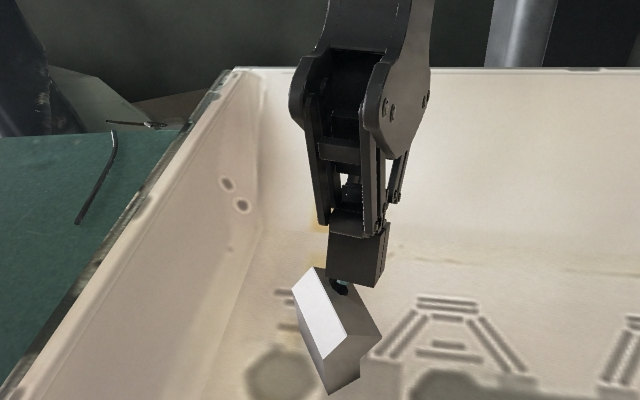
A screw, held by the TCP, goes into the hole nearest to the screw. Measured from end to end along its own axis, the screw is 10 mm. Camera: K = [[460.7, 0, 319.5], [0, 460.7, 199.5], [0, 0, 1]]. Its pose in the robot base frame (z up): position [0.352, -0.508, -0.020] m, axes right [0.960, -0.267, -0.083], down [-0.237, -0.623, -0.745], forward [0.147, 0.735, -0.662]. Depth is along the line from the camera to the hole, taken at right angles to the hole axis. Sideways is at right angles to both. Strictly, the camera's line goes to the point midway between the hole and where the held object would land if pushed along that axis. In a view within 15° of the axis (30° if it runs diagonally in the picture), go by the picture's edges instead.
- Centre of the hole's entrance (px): (338, 285)
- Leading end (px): (342, 283)
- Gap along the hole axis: 2.2 mm
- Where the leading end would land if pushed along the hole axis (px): (339, 286)
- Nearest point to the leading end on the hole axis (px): (342, 282)
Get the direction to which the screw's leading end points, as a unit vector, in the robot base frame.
[-0.38, -0.36, -0.85]
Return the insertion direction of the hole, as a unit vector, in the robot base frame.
[-0.69, 0.00, -0.73]
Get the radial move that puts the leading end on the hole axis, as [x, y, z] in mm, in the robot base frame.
[0.0, 0.4, 0.0]
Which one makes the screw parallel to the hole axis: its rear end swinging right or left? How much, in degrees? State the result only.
28 deg right
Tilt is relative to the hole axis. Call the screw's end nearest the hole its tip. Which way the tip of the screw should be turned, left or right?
It should be turned to the left.
